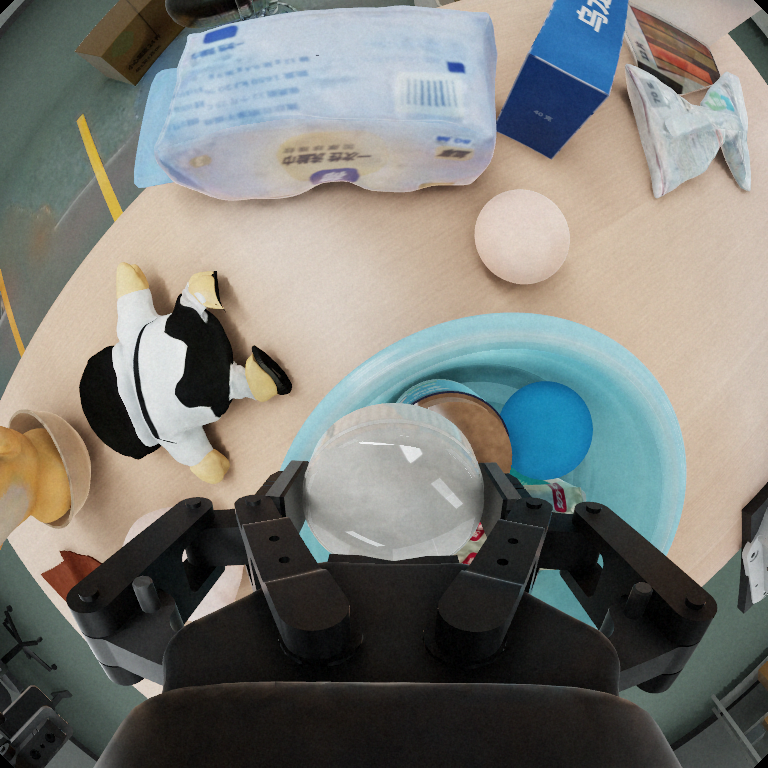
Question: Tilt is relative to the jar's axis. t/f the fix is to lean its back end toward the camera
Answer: true

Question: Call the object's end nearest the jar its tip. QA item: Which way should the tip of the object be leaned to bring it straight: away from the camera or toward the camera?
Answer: The tip should be leaned 11° away from the camera.

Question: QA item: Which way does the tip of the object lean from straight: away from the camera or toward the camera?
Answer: The tip leans 11° toward the camera.

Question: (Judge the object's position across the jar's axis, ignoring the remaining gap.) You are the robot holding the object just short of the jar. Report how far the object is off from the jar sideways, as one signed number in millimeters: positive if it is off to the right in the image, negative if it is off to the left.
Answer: -27.6 mm

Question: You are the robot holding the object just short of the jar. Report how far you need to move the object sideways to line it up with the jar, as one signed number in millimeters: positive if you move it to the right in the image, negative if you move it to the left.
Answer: +27.6 mm

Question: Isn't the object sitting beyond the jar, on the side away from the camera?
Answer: No

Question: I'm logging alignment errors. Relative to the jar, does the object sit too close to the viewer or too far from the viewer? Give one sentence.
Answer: It sits too close to the viewer.
